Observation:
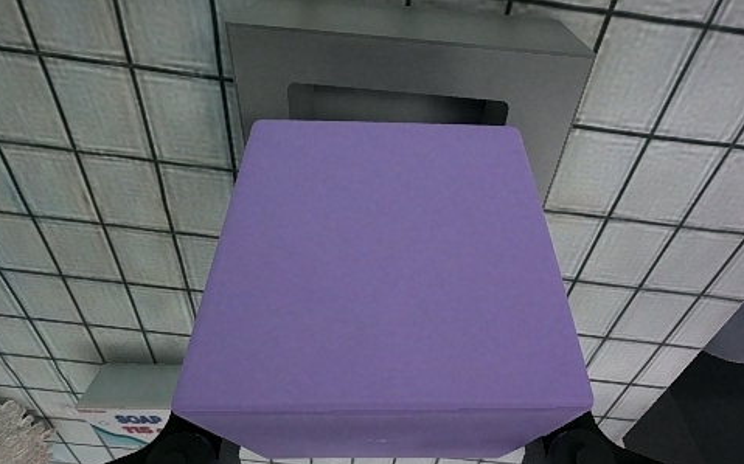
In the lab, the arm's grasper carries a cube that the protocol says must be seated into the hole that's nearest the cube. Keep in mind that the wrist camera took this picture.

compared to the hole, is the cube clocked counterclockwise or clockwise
counterclockwise

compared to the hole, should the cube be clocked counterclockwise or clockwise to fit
clockwise

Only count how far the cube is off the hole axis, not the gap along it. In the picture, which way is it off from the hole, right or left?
left

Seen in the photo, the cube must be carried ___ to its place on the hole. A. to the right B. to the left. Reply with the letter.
A

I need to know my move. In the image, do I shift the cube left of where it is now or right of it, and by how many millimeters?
Right of it, 0.9 mm

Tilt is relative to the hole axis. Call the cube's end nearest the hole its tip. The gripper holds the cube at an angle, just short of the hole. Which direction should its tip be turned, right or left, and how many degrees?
Right, 4 degrees

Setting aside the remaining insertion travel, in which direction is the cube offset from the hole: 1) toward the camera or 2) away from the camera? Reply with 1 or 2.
1

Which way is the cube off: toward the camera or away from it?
Toward the camera, 5.8 mm.

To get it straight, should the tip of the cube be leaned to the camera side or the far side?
Lean it 16° to the far side.
